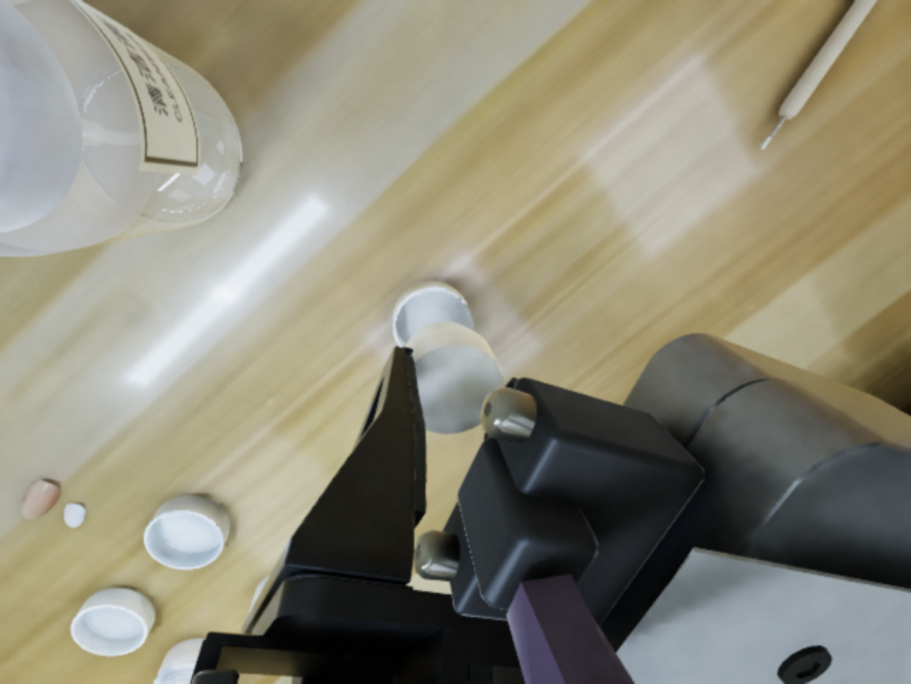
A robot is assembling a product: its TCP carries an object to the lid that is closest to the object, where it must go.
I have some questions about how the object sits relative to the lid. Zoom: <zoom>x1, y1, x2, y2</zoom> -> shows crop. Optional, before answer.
<zoom>310, 230, 500, 420</zoom>
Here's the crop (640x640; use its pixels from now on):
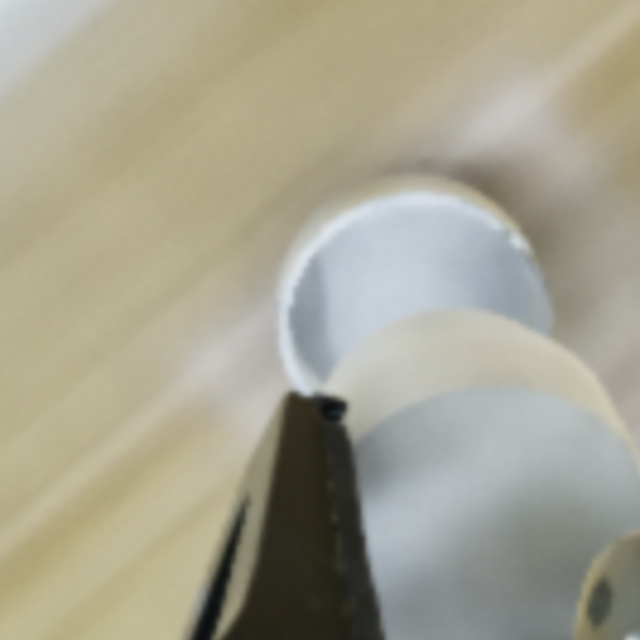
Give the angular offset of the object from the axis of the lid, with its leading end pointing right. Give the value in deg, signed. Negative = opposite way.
0
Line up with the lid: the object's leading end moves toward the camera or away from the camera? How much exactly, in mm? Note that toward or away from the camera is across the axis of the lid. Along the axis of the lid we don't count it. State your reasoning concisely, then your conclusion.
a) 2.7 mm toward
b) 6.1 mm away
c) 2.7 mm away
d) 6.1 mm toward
Leading end at (447, 431), lid at (416, 326)
Gap along the axis ≈ 27.6 mm
Pushed straight in, it lands at (420, 346)
Its miss has a component of 20.9 px away from the camera
Scale that way ≈ 7.61 px/mm
Offset = 20.9 / 7.61 = 2.7 mm
So: a
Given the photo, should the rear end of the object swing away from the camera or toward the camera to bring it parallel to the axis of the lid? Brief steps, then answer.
If it were straight, the object would be seen about 23° from end-on
It's seen about 28° from end-on
Its rear end leans 28 - 23 = 5° away from the camera, so its leading end points toward the camera
So: Toward
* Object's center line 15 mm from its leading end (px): (468, 498)
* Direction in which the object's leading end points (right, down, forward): [-0.17, -0.42, 0.89]
